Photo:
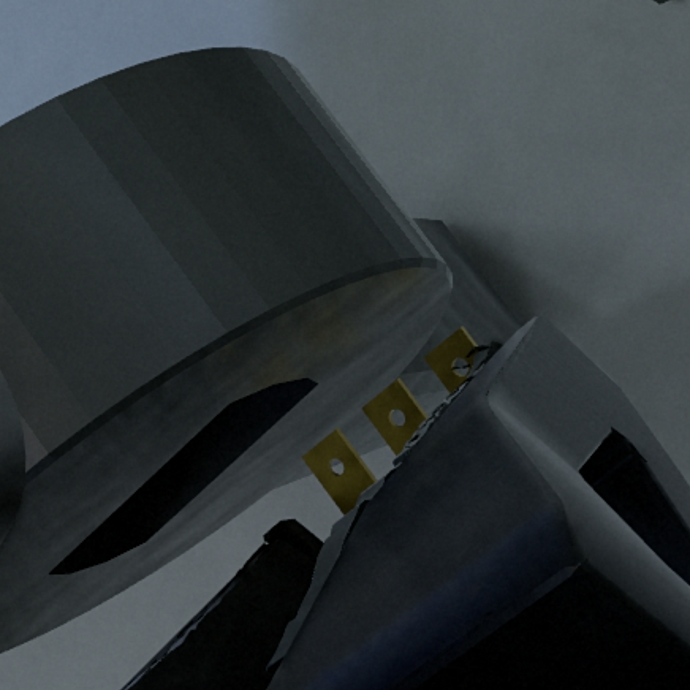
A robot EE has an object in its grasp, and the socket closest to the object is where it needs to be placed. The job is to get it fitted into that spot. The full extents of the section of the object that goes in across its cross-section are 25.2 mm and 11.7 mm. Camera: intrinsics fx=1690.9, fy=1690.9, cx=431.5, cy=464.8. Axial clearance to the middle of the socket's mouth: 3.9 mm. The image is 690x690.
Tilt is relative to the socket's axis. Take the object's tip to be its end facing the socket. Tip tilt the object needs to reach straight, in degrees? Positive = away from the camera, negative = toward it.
+5°
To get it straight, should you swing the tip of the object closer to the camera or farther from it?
farther
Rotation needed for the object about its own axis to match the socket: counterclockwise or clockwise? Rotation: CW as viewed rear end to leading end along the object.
counterclockwise
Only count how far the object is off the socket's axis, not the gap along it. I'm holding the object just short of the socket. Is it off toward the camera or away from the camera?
It's off away from the camera.
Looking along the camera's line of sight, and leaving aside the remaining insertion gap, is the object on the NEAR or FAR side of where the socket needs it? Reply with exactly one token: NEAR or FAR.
FAR
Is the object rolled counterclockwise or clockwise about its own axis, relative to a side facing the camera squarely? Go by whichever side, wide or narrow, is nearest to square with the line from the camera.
counterclockwise
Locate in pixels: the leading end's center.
[380, 393]
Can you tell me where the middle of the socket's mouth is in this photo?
[184, 478]
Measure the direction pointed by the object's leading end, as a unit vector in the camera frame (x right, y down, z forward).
[-0.59, -0.80, 0.06]
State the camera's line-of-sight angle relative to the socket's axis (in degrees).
77°
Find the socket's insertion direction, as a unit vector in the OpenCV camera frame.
[-0.59, -0.79, 0.14]
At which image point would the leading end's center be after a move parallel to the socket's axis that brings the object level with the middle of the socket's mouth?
[356, 360]
